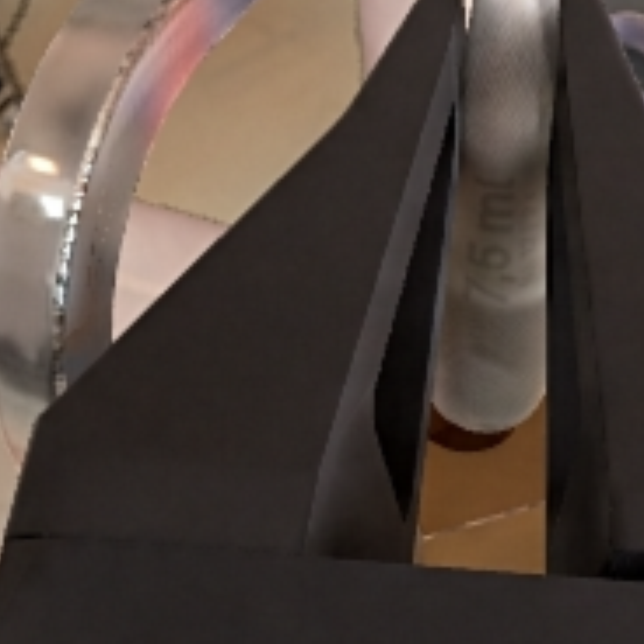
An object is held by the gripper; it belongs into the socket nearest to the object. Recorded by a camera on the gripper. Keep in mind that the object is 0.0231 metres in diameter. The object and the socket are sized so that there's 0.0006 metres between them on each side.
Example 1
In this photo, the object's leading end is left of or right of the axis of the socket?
Right
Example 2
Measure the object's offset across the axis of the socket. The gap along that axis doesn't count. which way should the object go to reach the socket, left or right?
left
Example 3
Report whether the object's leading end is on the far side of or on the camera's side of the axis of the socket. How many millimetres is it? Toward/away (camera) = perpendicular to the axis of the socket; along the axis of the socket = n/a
15.5 mm to the camera's side
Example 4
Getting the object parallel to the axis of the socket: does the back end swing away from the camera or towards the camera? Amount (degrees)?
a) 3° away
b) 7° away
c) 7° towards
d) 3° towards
b
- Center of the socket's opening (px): [466, 405]
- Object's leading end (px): [485, 385]
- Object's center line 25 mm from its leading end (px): [490, 308]
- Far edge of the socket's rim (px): [468, 362]
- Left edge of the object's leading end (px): [428, 382]
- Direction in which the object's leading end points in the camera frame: [0.01, 0.50, 0.86]
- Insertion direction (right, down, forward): [0.01, 0.61, 0.79]
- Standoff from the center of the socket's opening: 28.4 mm
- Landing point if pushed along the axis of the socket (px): [480, 467]
